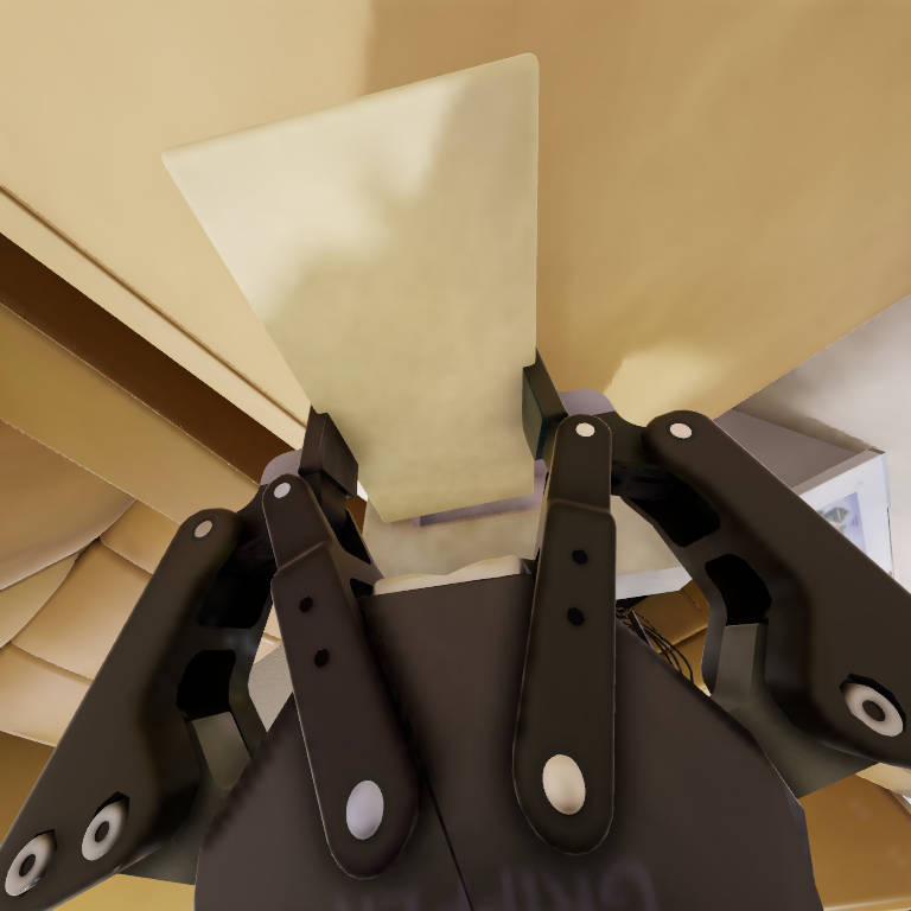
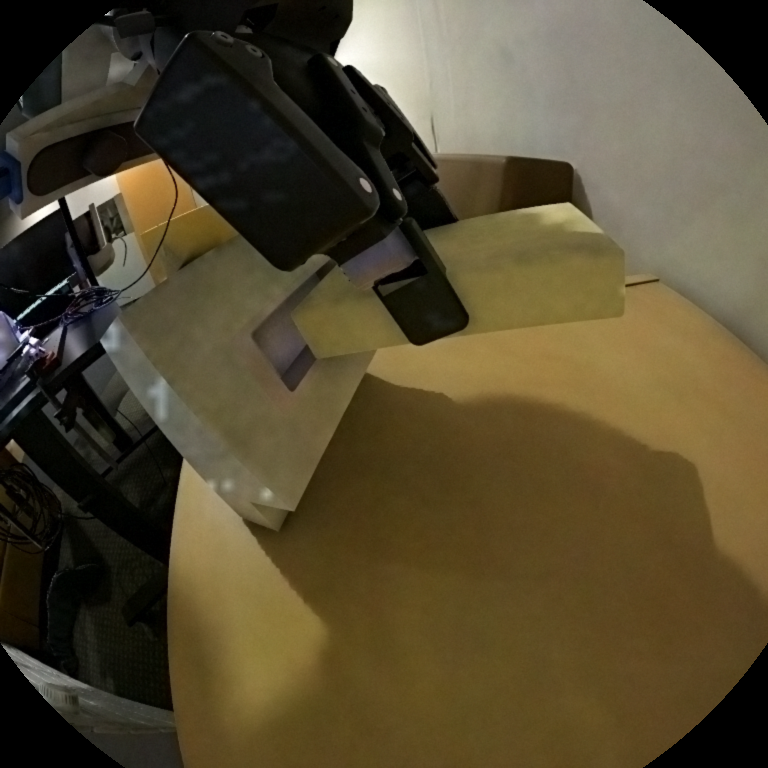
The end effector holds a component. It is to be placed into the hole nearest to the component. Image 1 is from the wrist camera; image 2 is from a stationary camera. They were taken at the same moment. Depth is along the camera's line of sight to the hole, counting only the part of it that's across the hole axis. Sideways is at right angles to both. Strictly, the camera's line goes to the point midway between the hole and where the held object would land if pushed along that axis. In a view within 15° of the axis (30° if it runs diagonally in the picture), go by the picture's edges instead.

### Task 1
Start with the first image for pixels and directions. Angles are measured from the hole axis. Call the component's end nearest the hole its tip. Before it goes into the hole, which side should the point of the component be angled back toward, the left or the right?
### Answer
It should be angled back toward the left.
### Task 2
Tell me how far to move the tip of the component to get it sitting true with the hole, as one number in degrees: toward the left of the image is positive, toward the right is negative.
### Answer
1.5°
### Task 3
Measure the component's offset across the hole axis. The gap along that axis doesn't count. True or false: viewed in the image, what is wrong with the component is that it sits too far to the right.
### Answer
False
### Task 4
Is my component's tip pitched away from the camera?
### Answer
No.
